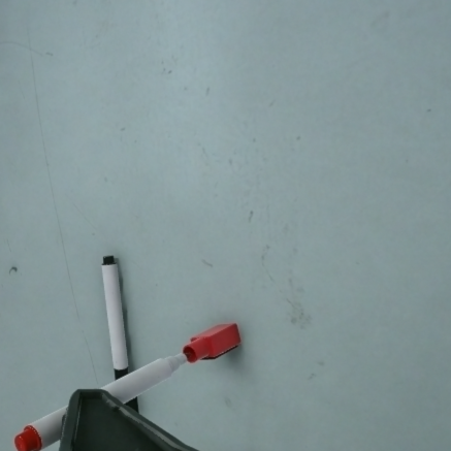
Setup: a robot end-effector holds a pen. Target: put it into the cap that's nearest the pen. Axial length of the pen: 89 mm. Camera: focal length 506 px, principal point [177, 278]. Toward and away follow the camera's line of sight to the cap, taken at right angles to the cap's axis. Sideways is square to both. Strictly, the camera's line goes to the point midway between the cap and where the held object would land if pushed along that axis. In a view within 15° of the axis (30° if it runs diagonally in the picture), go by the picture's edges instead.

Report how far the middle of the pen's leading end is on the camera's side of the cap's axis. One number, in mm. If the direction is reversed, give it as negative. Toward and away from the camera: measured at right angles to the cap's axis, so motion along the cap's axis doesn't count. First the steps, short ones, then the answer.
Leading end at [190, 354], cap at [189, 354]
Gap along the axis ≈ 9.9 mm
Pushed straight in, it lands at [203, 347]
Its miss has a component of 15.0 px nearer to the camera
Scale that way ≈ 1.54 px/mm
Offset = 15.0 / 1.54 = 9.7 mm
So: +9.7
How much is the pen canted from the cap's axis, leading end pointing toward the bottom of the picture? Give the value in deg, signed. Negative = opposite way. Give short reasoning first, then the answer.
Leading end at [190, 354]
50 mm back along its center line: [109, 397]
If it were straight, that would be at [107, 397]
The difference has a component of 0.8 px toward the bottom of the picture
At about 2.68 px/mm, that's 0.8 / 2.68 = 0.3 mm
Its back end leans asin(0.3 / 50) = 0° that way
So: 0
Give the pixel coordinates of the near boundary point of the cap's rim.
[194, 351]
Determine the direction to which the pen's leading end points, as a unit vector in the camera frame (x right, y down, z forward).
[0.63, -0.22, 0.75]
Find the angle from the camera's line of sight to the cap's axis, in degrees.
44
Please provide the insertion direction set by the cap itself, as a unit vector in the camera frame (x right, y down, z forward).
[0.64, -0.22, 0.74]
